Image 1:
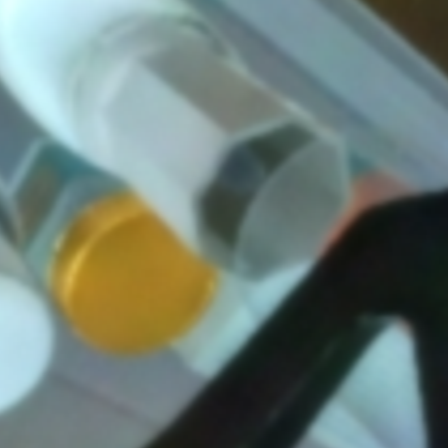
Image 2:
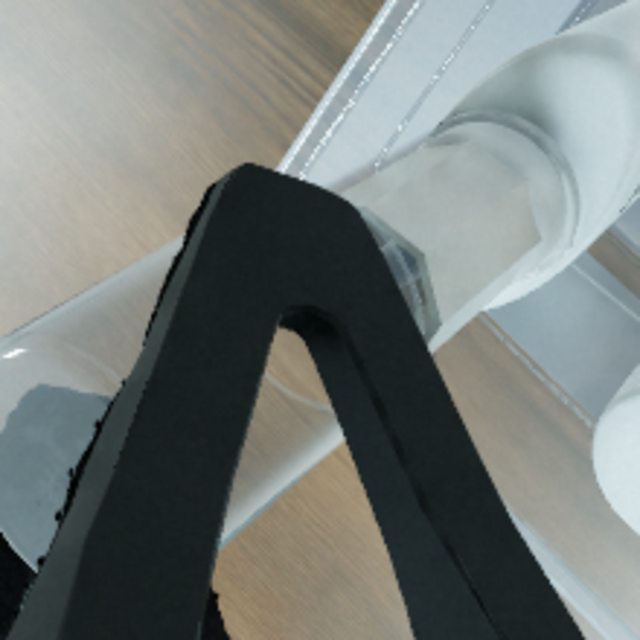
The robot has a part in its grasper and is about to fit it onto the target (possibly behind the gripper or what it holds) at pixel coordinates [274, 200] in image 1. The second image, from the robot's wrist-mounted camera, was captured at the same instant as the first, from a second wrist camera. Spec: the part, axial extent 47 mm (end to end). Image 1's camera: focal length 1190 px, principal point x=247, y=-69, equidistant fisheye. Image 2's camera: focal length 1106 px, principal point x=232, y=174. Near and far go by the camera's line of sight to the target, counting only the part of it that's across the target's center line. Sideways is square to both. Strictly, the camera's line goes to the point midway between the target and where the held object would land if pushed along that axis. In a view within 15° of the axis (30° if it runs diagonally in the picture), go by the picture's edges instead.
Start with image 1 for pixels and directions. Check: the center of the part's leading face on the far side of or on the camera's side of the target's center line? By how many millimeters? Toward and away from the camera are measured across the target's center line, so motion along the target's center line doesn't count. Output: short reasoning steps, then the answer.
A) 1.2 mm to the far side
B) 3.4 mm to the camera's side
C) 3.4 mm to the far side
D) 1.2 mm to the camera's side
Image 1: leading end at x=341, y=236, target at x=274, y=200
Image 2: leading end at x=312, y=300, target at x=356, y=292
Let g be the gap along the axis, d the offset away from image 1's camera, and s the offset downward in image 1
s ≈ -1.9 mm
In image 1 it looks 10.0 mm out along the axis: 0.61 g + 0.79 d + 0.01 s = 10.0
In image 2 it looks 5.2 mm out along the axis: 0.63 g - 0.77 d - 0.12 s = 5.2
Solving: g = 12.0 mm, d = 3.4 mm
So: C
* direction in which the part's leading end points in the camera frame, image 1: [-0.44, -0.22, 0.87]
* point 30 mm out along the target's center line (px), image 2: x=226, y=384
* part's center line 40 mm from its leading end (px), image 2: x=104, y=449
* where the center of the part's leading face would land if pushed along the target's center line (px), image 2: x=360, y=268
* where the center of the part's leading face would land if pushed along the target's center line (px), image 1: x=297, y=201
